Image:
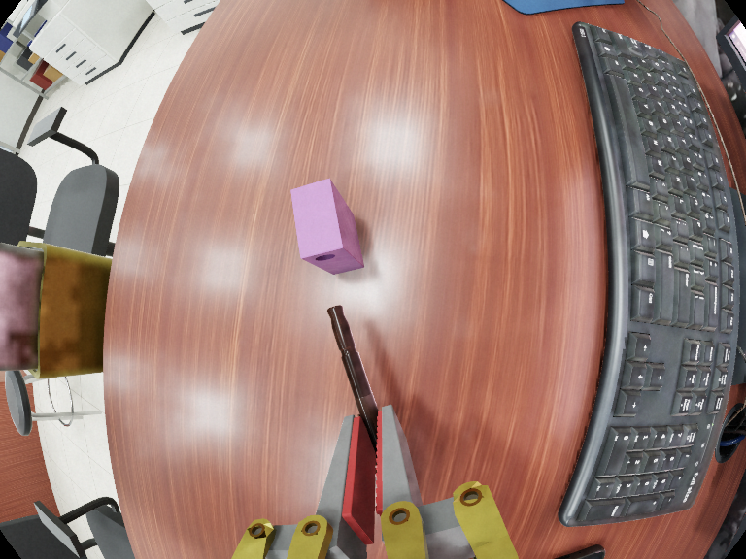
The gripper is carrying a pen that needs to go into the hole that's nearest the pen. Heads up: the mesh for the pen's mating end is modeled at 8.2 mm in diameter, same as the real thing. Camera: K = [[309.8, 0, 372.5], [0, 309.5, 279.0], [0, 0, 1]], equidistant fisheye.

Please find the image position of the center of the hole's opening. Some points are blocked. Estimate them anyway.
(325, 257)
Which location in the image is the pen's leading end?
(334, 307)
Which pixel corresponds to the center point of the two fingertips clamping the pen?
(375, 433)
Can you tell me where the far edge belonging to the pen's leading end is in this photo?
(334, 308)
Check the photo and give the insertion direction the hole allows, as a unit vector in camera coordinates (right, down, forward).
[-0.20, -0.97, 0.14]
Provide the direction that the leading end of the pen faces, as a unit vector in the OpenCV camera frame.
[-0.31, -0.93, 0.19]
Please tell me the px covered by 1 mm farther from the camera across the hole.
0.5
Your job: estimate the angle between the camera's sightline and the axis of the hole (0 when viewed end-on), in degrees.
76°
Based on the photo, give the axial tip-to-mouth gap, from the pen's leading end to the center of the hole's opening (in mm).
25 mm
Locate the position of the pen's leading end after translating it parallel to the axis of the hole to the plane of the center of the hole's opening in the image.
(325, 257)
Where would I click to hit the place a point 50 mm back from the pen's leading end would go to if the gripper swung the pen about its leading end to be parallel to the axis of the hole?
(355, 408)
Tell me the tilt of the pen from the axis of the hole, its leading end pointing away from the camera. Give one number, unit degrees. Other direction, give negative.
+4
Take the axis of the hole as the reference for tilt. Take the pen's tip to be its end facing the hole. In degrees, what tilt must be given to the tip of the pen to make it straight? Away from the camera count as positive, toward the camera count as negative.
-4°
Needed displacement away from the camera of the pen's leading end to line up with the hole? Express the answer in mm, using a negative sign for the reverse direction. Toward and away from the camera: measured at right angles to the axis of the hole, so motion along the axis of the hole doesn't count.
0
